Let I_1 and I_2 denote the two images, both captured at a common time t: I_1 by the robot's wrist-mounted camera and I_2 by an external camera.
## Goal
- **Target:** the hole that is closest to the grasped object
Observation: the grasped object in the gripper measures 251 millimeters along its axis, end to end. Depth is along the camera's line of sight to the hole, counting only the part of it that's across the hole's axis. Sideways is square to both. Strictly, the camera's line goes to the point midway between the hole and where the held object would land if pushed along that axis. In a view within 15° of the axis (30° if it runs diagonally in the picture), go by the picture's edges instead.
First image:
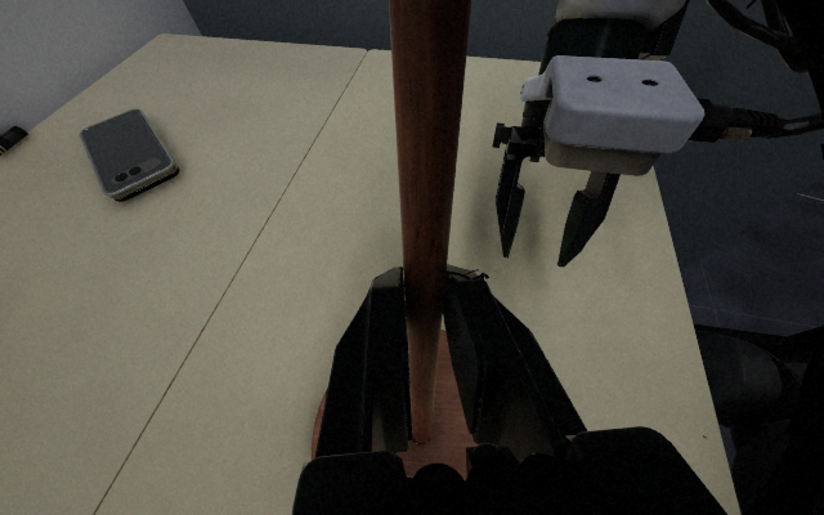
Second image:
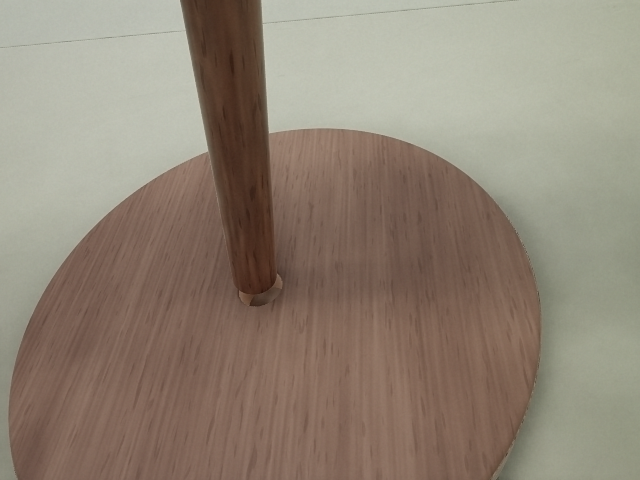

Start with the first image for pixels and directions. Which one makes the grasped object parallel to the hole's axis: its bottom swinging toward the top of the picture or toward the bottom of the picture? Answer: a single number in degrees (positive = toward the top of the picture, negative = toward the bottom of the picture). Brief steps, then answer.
Bottom at (421, 433)
50 mm back along its center line: (422, 405)
If it were straight, that would be at (420, 430)
The difference has a component of 24.7 px toward the top of the picture
At about 2.18 px/mm, that's 24.7 / 2.18 = 11.3 mm
Its rear end leans asin(11.3 / 50) = 13° that way, so its bottom points toward the bottom of the picture
So: 13
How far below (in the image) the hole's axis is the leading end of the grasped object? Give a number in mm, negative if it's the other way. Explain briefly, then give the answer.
Bottom at (421, 433), hole at (420, 433)
Gap along the axis ≈ 5.2 mm
Pushed straight in, it lands at (421, 433)
Its miss has a component of 0.4 px toward the top of the picture
Scale that way ≈ 1.75 px/mm
Offset = 0.4 / 1.75 = 0.2 mm
So: -0.2
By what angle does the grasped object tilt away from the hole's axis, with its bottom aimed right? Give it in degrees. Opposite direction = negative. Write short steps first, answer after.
Bottom at (421, 433)
50 mm back along its center line: (422, 405)
If it were straight, that would be at (420, 430)
The difference has a component of 1.9 px right
At about 1.93 px/mm, that's 1.9 / 1.93 = 1.0 mm
Its rear end leans asin(1.0 / 50) = 1° that way, so its bottom points left
So: -1
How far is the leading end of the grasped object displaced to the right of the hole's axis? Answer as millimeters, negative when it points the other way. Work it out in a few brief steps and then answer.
Bottom at (421, 433), hole at (420, 433)
Gap along the axis ≈ 5.2 mm
Pushed straight in, it lands at (421, 433)
Its miss has a component of 1.1 px right
Scale that way ≈ 1.51 px/mm
Offset = 1.1 / 1.51 = 0.7 mm
So: 0.7
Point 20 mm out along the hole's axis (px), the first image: (420, 432)
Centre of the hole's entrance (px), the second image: (259, 286)
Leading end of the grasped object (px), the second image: (254, 277)
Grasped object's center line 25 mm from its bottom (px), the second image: (247, 215)
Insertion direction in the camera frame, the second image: [0.19, 0.64, 0.74]
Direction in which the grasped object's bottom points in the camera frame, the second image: [-0.04, 0.64, 0.77]
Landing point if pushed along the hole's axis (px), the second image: (260, 288)
